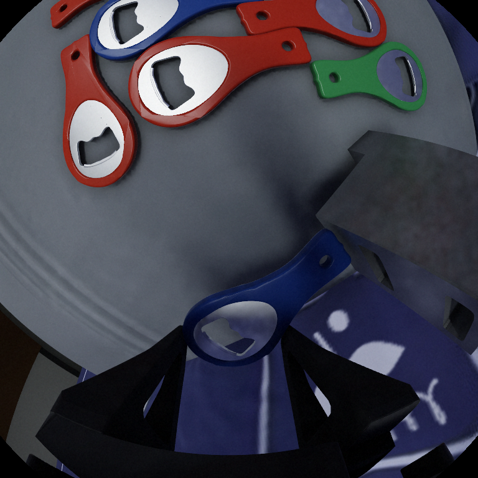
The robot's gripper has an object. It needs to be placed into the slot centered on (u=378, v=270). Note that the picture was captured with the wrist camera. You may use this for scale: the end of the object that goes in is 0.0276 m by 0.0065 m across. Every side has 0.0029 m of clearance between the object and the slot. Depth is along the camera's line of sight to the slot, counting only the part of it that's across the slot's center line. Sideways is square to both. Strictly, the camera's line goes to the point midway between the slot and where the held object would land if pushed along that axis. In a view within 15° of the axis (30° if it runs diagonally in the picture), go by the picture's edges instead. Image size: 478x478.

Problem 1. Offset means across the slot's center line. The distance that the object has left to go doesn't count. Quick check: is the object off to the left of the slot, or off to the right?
It's off to the left.

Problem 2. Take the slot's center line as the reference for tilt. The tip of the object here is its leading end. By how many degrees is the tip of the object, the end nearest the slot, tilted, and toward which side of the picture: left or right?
6.6° to the right

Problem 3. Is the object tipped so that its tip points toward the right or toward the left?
Its tip points toward the right.

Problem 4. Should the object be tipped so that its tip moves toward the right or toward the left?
Its tip should move toward the left.

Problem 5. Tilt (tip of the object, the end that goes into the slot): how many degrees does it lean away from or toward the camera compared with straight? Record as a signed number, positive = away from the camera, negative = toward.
-2.8°

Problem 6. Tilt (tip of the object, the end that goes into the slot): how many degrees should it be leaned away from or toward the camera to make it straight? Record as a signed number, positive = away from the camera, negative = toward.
2.8°

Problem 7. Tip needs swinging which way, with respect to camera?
Away from the camera.
